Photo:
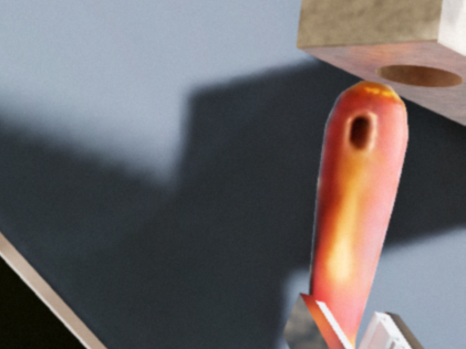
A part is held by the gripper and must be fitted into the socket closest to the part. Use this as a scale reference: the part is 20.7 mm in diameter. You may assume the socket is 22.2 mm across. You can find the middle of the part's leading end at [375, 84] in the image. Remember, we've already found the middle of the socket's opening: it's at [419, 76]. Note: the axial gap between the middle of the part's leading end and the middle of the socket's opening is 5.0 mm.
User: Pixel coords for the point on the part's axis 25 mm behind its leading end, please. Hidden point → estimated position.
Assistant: [357, 182]
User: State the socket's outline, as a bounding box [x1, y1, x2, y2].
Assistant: [375, 64, 463, 87]
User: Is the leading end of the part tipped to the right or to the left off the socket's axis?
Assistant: right
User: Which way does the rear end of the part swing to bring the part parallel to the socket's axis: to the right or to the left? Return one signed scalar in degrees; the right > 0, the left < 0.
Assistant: 3
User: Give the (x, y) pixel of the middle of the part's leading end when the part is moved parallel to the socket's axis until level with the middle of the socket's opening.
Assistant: [377, 64]
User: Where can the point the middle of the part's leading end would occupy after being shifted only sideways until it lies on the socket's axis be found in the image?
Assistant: [417, 95]
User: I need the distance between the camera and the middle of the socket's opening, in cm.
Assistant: 67.3 cm
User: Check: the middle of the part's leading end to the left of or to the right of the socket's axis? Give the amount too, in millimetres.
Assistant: 10.8 mm left
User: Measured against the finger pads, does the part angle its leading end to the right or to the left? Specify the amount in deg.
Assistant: 1° left
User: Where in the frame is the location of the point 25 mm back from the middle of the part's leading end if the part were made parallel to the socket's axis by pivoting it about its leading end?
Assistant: [363, 181]
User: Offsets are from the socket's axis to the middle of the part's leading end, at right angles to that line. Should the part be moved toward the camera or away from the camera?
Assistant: away from the camera
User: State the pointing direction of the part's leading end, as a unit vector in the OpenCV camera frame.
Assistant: [0.18, -0.98, 0.06]
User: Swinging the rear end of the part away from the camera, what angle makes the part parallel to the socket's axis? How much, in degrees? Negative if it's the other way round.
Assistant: -5
